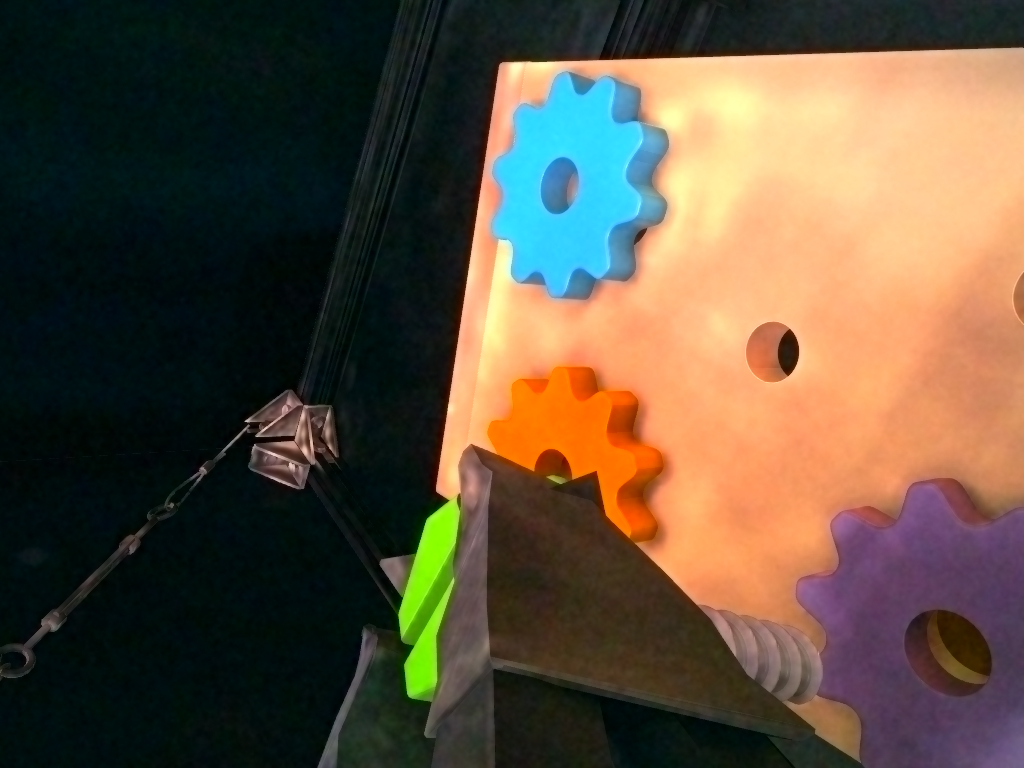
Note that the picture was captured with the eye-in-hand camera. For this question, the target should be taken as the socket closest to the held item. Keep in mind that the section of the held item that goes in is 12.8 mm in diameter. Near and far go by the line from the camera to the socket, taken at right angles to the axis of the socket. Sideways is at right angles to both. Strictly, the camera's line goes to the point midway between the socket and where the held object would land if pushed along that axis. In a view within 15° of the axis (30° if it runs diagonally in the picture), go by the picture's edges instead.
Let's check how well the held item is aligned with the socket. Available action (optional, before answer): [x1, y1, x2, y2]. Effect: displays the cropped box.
[644, 388, 1024, 768]
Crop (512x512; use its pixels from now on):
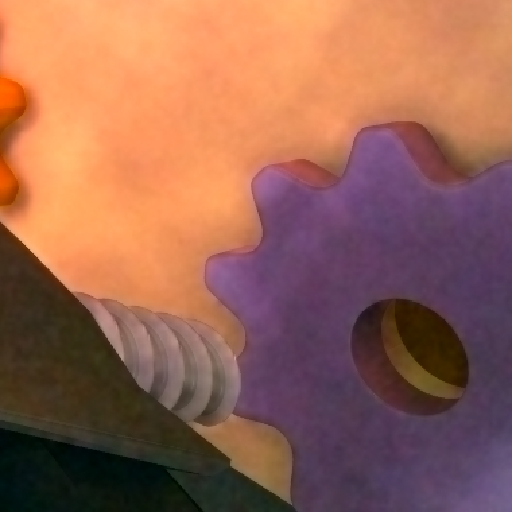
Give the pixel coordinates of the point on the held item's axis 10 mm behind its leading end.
[140, 360]
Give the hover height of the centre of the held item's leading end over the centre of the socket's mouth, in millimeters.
24.1
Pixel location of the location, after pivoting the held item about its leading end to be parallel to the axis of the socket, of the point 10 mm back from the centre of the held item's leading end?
[157, 396]
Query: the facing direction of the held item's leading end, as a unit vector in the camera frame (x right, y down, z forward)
[0.88, 0.29, 0.38]
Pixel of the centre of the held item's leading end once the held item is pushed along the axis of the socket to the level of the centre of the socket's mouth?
[315, 332]
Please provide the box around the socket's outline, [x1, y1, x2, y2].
[351, 299, 466, 415]
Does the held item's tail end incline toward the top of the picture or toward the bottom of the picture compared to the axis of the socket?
up
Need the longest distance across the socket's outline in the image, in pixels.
130
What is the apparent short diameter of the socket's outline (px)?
100
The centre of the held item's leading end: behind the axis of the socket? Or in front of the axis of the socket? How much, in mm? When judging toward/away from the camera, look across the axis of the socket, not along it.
8.9 mm behind
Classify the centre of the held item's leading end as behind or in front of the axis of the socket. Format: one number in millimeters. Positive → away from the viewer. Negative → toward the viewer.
8.9
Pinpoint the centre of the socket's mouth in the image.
[406, 356]
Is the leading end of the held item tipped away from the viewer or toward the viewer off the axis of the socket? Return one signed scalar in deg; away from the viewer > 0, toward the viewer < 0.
-4
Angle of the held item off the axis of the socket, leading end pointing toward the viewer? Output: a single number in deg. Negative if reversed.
4
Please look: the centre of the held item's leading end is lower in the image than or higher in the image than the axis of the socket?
higher
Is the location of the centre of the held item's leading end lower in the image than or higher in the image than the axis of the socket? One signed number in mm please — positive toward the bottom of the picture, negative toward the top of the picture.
-6.6
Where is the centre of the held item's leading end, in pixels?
[209, 375]
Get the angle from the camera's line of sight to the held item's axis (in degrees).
46
